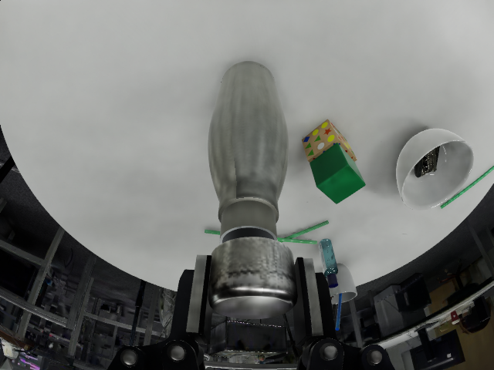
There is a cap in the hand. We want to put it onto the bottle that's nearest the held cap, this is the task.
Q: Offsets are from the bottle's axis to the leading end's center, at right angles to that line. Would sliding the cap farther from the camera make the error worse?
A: No
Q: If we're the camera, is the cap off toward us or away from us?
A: toward us
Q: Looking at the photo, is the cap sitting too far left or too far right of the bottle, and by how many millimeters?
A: Too far right, 1.7 mm
